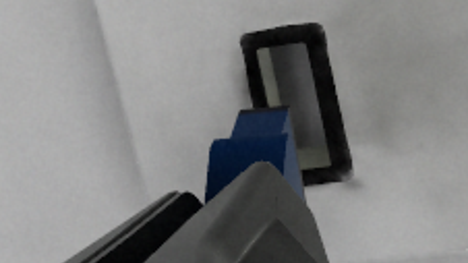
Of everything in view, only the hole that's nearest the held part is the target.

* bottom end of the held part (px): [276, 171]
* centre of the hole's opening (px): [293, 109]
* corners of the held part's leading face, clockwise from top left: [239, 109], [289, 105], [311, 230], [263, 233]
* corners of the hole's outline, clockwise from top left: [254, 49], [306, 41], [332, 168], [282, 174]
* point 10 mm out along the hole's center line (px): [283, 138]
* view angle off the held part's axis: 30°
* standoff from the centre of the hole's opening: 20.3 mm
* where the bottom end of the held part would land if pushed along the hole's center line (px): [297, 108]
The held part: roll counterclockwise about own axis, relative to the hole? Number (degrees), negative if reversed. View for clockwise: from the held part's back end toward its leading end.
-3
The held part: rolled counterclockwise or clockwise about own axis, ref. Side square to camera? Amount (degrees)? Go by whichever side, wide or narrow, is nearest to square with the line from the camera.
counterclockwise, 23°
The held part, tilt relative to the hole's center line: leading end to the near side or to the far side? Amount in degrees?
near side, 3°
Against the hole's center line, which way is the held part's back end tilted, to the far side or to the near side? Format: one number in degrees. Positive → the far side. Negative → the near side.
3
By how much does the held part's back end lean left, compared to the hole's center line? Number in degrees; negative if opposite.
-2
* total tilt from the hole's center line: 4°
